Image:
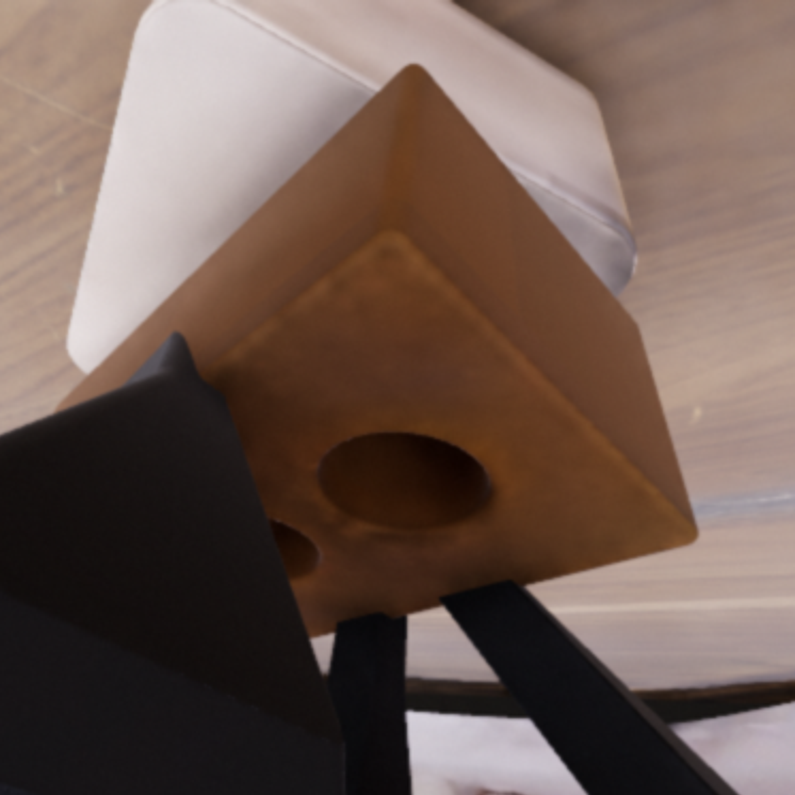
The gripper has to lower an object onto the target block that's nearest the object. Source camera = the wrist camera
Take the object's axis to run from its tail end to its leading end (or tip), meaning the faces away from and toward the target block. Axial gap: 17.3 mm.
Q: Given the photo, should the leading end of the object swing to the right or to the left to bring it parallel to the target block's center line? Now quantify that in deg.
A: left, 1°
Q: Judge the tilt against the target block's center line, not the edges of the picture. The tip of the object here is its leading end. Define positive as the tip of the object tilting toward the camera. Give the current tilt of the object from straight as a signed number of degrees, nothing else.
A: -4
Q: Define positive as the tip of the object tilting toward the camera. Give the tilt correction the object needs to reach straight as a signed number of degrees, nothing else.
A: 4
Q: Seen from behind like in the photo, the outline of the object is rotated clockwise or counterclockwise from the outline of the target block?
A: clockwise
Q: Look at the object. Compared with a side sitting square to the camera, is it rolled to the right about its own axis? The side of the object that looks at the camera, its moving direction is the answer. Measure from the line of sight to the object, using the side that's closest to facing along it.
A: yes
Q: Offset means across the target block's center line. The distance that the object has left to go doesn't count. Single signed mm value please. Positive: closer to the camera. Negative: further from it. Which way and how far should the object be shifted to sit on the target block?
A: -4.6
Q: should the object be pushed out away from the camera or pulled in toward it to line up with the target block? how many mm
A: pushed out away from the camera, 4.6 mm
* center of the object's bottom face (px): (296, 373)
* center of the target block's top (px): (302, 324)
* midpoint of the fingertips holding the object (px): (287, 436)
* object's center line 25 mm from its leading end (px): (269, 480)
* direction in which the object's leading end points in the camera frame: [0.18, -0.74, 0.65]
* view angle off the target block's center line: 45°
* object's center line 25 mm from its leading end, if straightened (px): (271, 486)
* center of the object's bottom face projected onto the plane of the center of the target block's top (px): (310, 310)
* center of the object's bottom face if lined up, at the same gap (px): (288, 386)
